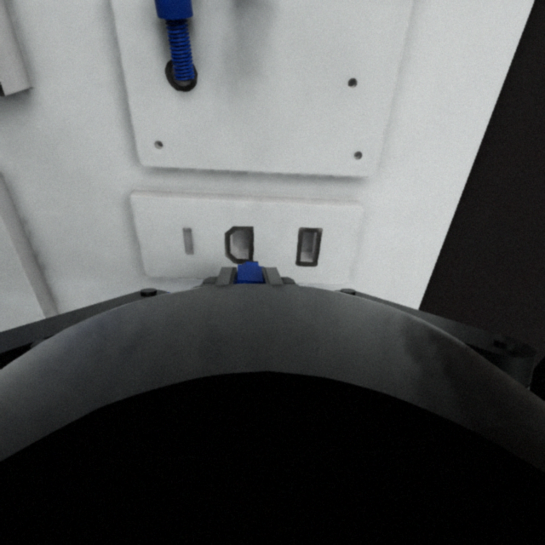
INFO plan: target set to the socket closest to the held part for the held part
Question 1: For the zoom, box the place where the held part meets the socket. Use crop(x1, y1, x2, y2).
crop(180, 210, 290, 320)
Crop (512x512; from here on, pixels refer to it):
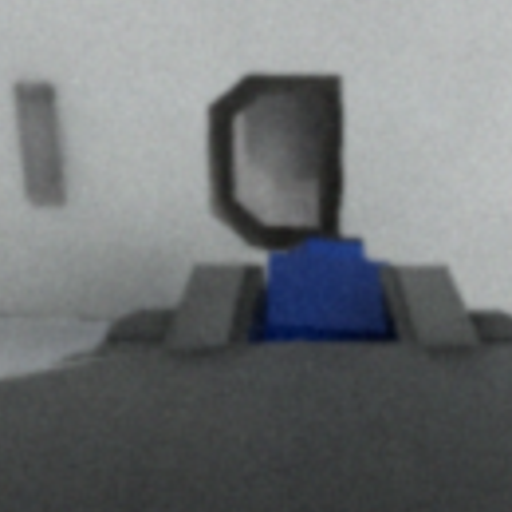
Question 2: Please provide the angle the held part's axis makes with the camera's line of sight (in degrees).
26°
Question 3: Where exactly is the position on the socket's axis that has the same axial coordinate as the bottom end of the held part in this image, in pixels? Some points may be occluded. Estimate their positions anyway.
(258, 268)
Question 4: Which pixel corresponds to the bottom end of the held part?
(319, 305)
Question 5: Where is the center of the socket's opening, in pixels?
(276, 163)
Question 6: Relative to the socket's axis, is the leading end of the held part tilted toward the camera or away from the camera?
Away
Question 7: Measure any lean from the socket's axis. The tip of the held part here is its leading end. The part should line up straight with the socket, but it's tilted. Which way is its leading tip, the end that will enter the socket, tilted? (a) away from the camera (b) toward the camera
a
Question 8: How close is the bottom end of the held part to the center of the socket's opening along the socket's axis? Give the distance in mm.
21.0 mm
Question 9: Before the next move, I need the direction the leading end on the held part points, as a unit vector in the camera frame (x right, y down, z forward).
[-0.06, -0.43, 0.90]
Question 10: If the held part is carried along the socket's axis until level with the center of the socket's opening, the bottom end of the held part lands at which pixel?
(331, 197)
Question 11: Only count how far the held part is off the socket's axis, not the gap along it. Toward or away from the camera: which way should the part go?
Toward the camera
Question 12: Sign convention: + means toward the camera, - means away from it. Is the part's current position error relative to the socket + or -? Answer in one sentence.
The error is -.
